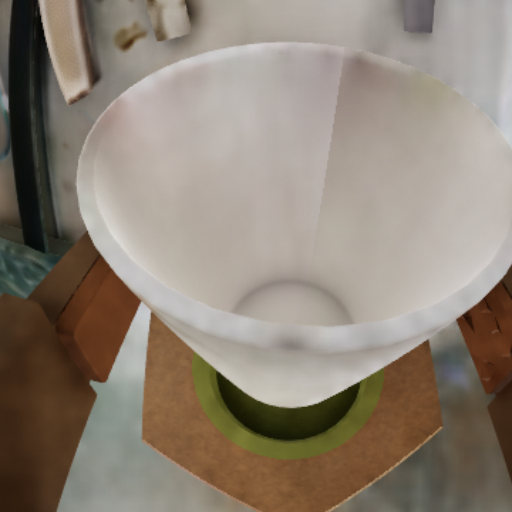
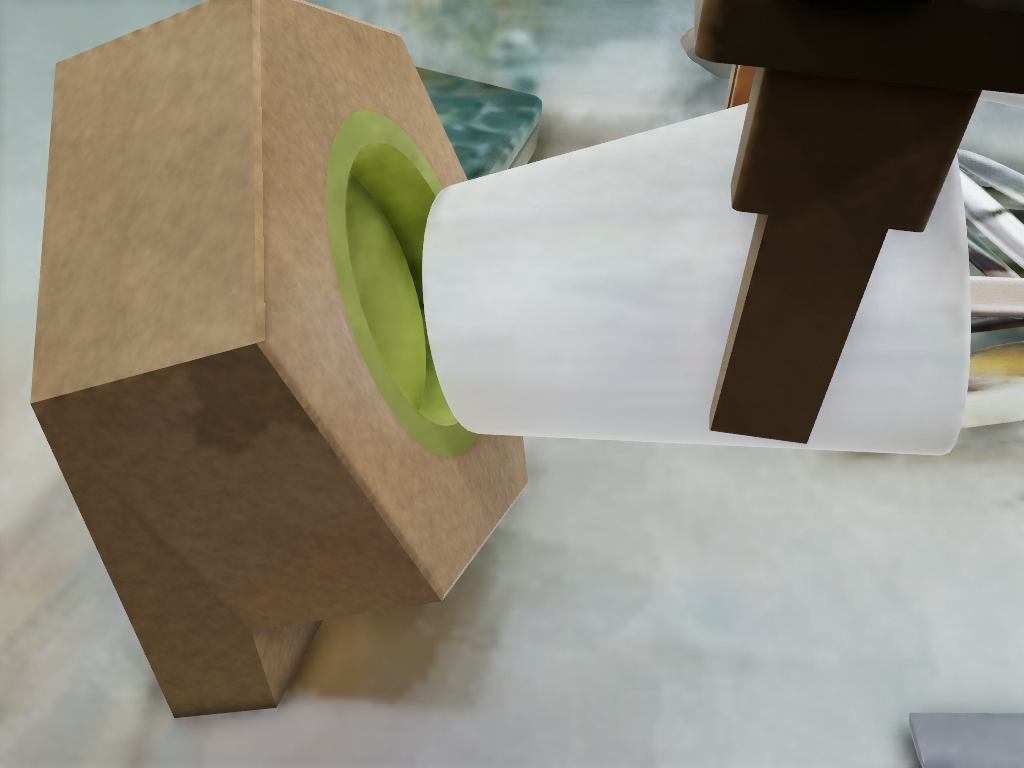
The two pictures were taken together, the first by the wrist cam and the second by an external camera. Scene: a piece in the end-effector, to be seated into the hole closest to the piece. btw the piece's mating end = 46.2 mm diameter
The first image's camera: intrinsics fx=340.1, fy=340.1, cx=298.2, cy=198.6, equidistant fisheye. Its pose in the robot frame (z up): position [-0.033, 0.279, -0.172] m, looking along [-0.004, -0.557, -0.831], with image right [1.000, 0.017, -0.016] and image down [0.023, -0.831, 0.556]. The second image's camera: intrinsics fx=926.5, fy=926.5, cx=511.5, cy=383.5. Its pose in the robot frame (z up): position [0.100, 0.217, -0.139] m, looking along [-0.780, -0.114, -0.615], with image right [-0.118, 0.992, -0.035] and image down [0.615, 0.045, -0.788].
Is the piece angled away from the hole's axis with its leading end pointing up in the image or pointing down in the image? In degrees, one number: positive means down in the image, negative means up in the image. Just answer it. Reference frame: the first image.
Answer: 8

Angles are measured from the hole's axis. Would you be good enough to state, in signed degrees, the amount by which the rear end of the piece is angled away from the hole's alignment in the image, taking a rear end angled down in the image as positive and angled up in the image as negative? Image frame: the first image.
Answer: -8°

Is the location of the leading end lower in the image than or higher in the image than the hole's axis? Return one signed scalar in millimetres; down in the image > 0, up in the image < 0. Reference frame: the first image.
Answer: -7.1

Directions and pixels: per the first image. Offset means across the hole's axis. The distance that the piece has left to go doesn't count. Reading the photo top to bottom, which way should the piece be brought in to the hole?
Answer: Toward the bottom

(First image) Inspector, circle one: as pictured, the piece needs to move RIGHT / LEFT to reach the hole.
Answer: Left

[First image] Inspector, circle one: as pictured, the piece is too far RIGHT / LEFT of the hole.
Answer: Right

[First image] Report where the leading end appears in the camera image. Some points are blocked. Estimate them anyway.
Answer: x=289, y=338

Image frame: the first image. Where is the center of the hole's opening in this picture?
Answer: x=288, y=364

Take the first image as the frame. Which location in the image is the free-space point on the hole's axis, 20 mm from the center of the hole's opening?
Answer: x=286, y=351

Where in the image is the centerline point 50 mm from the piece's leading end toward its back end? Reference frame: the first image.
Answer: x=299, y=238

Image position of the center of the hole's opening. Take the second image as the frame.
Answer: x=420, y=284

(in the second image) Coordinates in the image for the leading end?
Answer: x=465, y=310

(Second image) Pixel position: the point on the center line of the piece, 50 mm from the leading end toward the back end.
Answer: x=755, y=279

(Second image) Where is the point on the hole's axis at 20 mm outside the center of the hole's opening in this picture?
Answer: x=526, y=255

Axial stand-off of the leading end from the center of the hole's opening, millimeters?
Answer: 5.7 mm

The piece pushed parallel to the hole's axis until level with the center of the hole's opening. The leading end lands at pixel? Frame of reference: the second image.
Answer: x=436, y=318

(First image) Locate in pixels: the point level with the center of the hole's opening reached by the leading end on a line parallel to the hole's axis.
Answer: x=290, y=342
